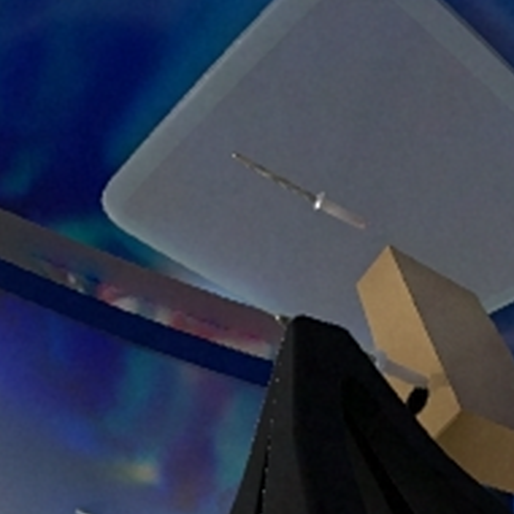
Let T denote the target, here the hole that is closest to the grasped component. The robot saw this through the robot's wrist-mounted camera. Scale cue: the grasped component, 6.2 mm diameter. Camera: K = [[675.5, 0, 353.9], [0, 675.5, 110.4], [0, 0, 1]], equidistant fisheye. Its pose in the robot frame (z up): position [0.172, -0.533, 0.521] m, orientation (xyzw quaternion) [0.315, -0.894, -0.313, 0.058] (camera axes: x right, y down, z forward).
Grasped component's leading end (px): (426, 383)
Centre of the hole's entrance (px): (417, 399)
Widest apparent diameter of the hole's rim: 29 px
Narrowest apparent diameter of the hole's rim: 17 px
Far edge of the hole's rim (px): (409, 396)
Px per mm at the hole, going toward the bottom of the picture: 4.1
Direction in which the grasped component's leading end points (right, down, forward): [0.69, 0.52, 0.50]
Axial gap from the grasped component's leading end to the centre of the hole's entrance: 2.0 mm
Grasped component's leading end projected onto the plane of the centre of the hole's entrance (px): (432, 386)
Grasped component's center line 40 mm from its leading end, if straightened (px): (284, 315)
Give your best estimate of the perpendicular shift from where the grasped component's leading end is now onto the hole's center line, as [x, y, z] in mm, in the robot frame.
[0.0, 5.4, 1.6]
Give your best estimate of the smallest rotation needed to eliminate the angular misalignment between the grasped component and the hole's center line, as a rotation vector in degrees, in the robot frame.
[0, 9, 9]
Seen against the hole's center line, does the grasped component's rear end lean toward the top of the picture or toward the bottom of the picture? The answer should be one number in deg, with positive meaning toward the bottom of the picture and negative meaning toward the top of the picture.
+1
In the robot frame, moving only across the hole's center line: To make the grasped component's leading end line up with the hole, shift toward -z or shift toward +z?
+z
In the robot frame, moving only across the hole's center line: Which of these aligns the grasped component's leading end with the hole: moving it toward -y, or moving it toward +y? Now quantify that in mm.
+y, 5.4 mm
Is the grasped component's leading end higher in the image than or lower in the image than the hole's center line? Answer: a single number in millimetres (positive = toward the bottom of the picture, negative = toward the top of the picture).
-4.5
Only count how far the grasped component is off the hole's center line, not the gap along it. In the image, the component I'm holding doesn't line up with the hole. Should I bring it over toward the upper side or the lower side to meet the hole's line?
lower
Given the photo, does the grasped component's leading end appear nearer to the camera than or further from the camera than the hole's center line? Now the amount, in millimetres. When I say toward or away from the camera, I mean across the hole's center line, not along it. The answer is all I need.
Nearer, 3.4 mm
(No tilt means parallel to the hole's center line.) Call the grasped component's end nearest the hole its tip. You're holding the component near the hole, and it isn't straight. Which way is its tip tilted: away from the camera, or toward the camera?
away
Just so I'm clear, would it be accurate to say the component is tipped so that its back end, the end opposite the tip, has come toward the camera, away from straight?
Yes
